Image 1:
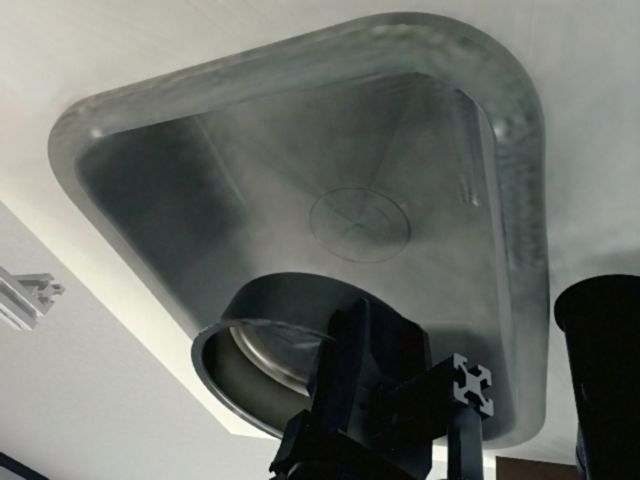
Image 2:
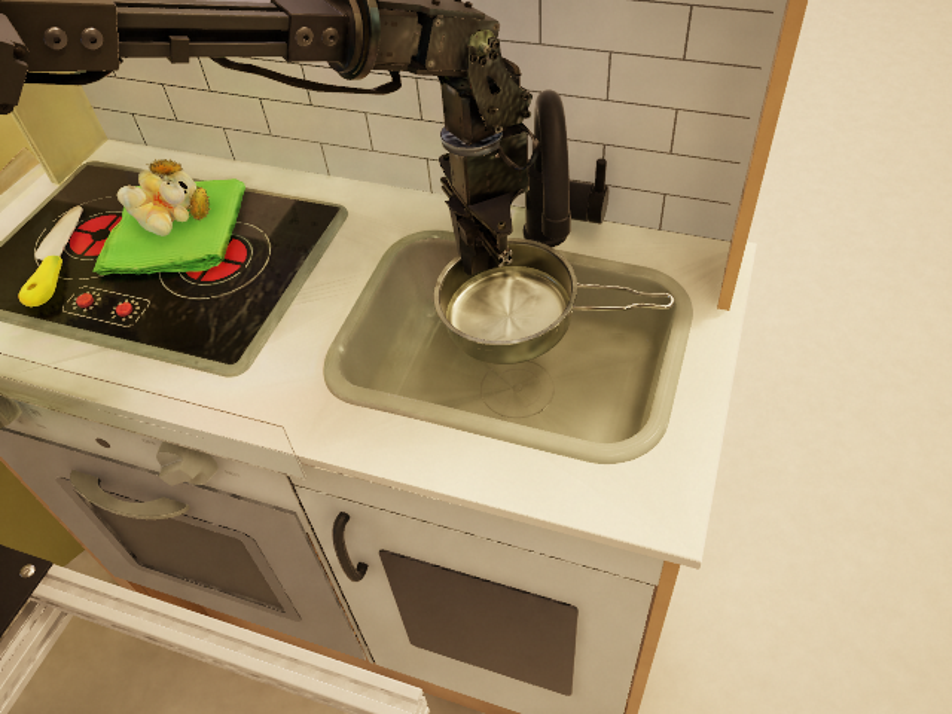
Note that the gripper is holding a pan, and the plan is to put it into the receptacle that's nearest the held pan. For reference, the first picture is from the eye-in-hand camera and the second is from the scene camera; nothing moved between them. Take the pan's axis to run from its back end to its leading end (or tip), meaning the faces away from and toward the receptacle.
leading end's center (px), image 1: [325, 340]
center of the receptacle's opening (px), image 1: [327, 325]
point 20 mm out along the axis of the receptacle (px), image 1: [316, 363]
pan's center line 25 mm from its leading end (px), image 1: [307, 390]
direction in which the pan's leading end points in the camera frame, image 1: [0.31, -0.66, 0.69]
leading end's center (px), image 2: [508, 316]
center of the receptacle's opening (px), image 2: [510, 327]
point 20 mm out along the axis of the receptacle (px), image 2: [509, 308]
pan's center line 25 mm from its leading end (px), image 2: [505, 293]
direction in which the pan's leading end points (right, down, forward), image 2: [0.13, 0.62, 0.78]
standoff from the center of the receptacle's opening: 8.8 mm
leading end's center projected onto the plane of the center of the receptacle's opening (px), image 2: [509, 325]
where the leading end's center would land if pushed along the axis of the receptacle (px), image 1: [330, 324]
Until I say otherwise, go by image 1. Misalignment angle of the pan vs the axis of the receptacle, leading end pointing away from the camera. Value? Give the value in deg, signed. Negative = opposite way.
1
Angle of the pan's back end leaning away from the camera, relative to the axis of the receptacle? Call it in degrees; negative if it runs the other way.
-1
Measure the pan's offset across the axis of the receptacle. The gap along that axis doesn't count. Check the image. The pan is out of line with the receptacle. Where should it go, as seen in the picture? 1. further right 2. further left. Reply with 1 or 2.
2
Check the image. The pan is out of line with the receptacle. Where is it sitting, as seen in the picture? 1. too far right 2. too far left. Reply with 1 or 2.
1
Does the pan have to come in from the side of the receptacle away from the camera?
No
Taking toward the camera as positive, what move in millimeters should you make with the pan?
-1.9 mm
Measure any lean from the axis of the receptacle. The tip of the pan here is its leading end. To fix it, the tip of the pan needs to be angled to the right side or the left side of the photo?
It needs to be angled to the left side.
